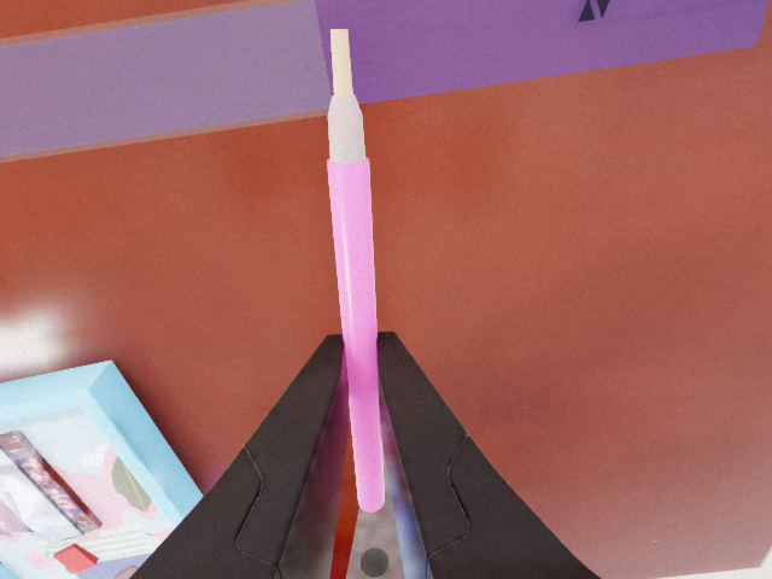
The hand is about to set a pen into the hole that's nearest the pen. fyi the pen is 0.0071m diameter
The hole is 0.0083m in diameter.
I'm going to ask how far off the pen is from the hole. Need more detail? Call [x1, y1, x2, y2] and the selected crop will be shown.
[320, 379, 520, 579]
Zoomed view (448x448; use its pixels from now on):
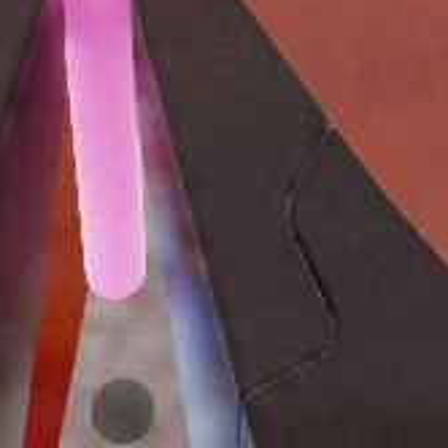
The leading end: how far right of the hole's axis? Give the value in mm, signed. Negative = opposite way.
0
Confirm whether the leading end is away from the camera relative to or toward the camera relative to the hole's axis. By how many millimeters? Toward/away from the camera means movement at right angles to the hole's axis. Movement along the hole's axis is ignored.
away, 3 mm
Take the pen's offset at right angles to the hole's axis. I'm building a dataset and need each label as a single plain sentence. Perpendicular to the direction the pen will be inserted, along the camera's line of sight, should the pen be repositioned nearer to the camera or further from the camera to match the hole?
It should be repositioned nearer to the camera.
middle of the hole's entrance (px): (122, 410)
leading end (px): (115, 270)
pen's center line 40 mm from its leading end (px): (98, 11)
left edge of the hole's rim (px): (90, 413)
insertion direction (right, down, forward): [0.01, 0.87, 0.49]
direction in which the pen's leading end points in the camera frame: [0.03, 0.88, 0.47]
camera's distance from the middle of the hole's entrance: 14.8 cm
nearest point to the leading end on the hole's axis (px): (117, 291)
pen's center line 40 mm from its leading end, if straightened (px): (103, 15)
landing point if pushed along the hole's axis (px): (121, 390)
